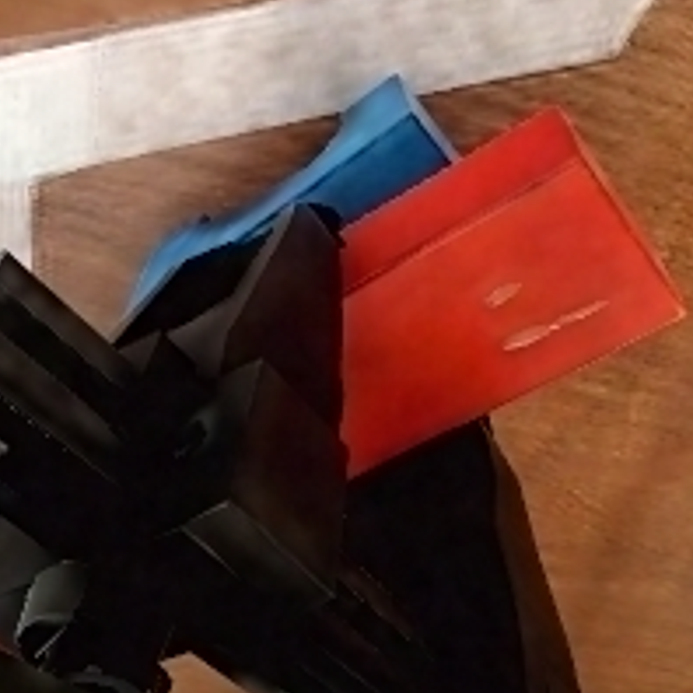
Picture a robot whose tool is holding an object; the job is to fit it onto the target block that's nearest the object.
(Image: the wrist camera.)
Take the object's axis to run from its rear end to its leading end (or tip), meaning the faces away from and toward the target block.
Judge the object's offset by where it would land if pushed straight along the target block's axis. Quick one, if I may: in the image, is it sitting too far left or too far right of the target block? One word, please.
right
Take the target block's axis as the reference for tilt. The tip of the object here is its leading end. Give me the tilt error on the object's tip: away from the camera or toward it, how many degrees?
Toward the camera, 10.4°
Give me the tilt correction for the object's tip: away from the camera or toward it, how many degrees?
Away from the camera, 10.4°
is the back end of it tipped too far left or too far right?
left
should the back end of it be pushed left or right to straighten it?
right
